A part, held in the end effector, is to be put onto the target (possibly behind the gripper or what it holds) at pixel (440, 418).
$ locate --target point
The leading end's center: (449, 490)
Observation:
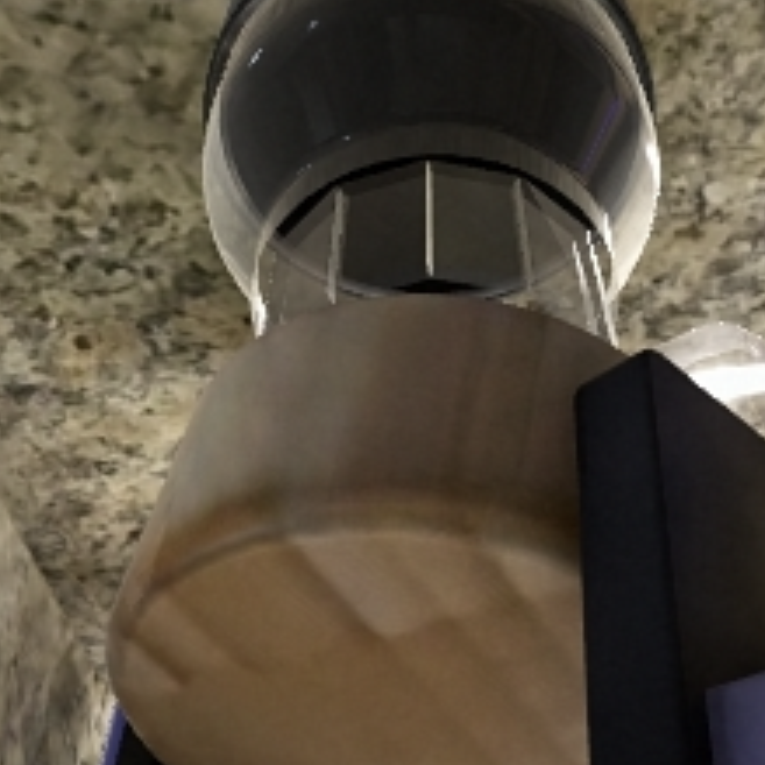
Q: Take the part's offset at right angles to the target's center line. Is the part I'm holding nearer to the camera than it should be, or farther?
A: It's nearer than it should be.
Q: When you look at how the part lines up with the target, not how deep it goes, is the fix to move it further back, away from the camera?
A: Yes
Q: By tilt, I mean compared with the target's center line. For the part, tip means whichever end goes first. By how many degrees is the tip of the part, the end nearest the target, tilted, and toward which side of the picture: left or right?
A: 8.2° to the right
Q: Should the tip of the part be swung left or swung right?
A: It should be swung left.
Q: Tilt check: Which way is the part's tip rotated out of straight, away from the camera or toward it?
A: The tip is rotated 2.5° toward the camera.
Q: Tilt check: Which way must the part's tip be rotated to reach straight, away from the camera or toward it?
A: The tip must be rotated 2.5° away from the camera.
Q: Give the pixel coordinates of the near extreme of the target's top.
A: (436, 264)
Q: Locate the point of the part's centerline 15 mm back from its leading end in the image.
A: (428, 630)
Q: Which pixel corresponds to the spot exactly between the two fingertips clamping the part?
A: (455, 528)
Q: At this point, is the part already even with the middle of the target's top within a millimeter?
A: No
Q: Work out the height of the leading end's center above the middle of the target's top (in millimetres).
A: 19.3 mm
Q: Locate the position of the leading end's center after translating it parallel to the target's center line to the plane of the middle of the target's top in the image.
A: (445, 356)
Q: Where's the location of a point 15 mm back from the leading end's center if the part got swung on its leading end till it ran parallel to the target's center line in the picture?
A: (453, 625)
